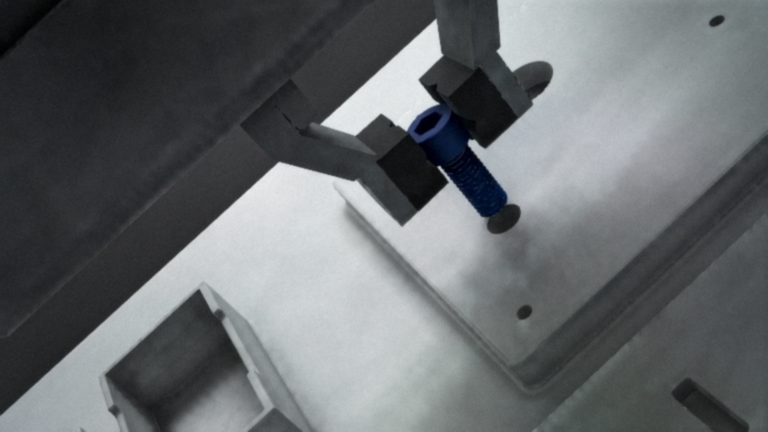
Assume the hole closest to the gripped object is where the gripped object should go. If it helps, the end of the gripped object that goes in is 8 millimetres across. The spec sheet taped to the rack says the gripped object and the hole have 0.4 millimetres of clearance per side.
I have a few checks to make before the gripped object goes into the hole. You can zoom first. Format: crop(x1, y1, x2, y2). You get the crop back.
crop(410, 90, 580, 260)
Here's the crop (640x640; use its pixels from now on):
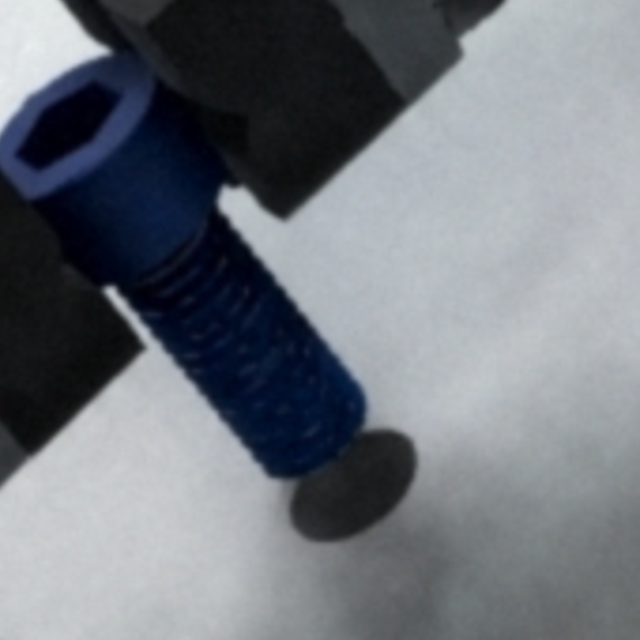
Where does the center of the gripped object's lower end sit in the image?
(317, 434)
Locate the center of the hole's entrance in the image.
(352, 484)
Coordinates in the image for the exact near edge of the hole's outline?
(379, 519)
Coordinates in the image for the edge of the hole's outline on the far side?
(326, 451)
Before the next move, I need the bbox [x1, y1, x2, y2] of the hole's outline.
[291, 430, 415, 539]
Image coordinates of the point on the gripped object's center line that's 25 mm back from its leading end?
(97, 162)
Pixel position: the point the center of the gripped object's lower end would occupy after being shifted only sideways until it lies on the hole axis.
(334, 461)
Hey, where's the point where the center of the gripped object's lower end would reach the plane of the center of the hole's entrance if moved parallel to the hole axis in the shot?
(334, 457)
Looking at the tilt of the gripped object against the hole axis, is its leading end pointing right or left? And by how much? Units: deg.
right, 0.7°
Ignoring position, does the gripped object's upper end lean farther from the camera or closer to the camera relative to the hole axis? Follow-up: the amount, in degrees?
farther, 2.7°
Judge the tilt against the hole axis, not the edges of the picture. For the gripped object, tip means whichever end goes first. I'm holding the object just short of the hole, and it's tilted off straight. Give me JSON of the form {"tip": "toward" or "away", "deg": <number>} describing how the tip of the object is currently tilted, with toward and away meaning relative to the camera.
{"tip": "toward", "deg": 2.7}
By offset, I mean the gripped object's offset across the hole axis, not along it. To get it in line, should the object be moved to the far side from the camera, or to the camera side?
To the camera side, 3.4 mm.
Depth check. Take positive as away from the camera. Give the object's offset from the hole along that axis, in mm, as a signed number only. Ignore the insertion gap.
+3.4
